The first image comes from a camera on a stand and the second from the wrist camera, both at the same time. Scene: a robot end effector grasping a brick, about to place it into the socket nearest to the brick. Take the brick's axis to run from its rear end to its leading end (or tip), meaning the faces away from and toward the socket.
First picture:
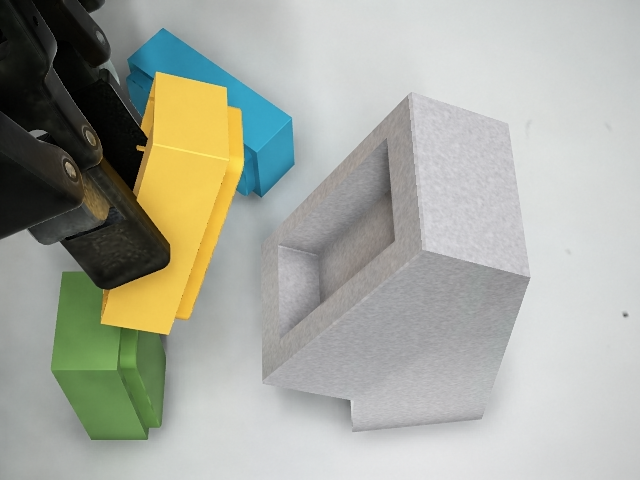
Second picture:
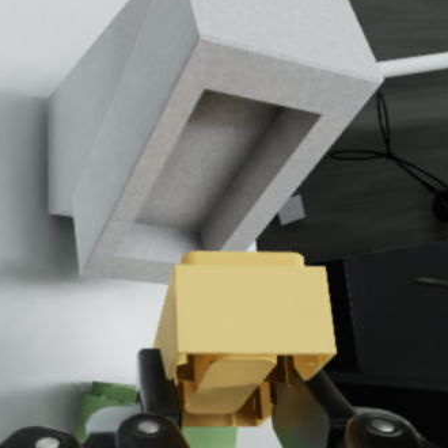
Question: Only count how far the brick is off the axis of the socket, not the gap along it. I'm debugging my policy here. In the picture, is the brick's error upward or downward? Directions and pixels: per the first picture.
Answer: Downward
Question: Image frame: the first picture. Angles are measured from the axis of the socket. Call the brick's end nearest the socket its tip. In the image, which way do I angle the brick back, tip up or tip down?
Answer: Tip down
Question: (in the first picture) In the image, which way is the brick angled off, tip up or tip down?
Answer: Tip up
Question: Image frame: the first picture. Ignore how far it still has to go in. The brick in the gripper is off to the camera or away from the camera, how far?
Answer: Away from the camera, 4 mm.
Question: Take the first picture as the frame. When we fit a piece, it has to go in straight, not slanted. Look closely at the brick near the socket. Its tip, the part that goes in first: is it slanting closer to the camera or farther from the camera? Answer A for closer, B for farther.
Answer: A
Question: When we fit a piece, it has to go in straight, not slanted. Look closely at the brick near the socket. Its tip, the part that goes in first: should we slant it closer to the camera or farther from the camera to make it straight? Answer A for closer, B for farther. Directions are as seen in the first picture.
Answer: B
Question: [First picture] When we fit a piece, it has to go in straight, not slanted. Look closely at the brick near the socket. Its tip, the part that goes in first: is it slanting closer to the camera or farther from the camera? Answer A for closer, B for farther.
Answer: A
